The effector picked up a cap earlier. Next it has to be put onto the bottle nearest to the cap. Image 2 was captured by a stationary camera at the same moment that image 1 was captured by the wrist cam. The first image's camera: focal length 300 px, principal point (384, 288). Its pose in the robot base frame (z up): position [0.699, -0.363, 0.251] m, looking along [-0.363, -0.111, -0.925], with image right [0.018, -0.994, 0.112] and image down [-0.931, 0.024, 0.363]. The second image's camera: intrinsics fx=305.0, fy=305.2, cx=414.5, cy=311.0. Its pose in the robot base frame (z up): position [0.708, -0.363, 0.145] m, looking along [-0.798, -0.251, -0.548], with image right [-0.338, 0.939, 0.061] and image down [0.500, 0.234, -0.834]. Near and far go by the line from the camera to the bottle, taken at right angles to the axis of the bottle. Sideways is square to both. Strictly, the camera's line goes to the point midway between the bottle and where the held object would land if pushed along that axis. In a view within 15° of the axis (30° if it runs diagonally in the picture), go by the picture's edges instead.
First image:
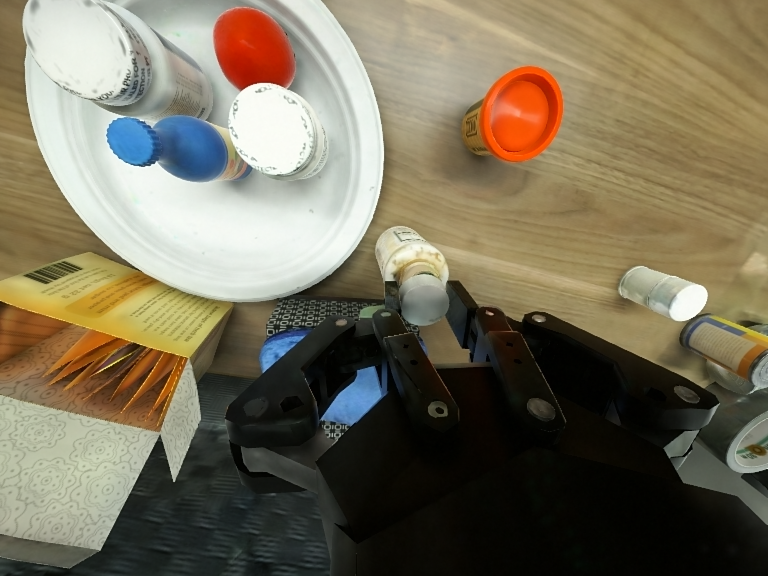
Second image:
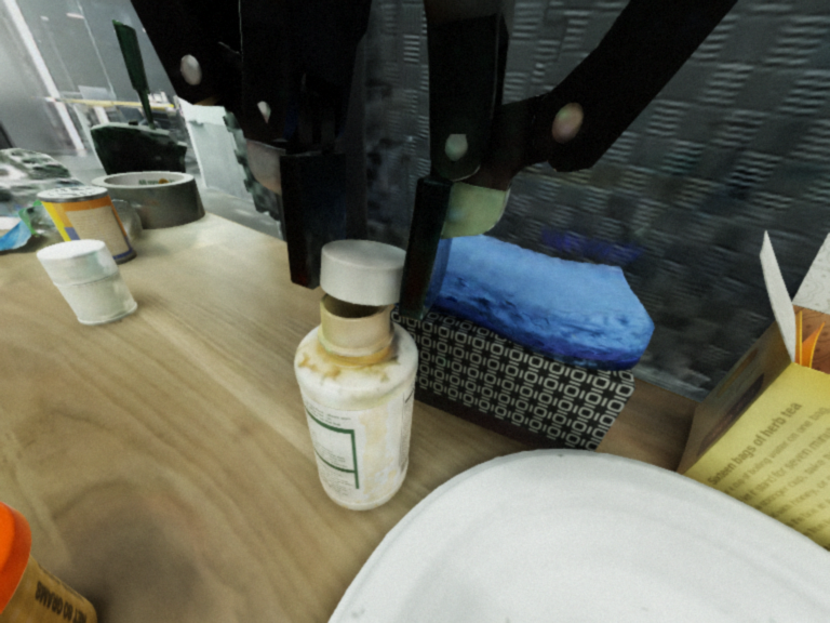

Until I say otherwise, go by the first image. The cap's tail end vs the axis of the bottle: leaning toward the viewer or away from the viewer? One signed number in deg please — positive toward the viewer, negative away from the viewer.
-6

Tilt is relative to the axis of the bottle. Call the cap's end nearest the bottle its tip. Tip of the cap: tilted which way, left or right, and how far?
7° to the right

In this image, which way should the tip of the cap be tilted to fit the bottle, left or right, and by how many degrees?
Left, 7 degrees
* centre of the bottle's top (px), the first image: (424, 288)
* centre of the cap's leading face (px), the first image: (421, 295)
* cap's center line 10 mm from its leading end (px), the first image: (424, 305)
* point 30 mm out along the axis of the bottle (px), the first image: (439, 310)
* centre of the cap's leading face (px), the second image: (366, 286)
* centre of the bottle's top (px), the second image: (355, 300)
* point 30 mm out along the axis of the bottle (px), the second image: (349, 201)
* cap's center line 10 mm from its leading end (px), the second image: (369, 255)
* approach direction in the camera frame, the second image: [-0.06, 0.83, 0.55]
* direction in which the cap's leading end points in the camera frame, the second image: [-0.16, 0.89, 0.44]
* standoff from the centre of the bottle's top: 4.3 mm
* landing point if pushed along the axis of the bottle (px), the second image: (366, 298)
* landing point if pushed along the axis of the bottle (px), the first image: (419, 292)
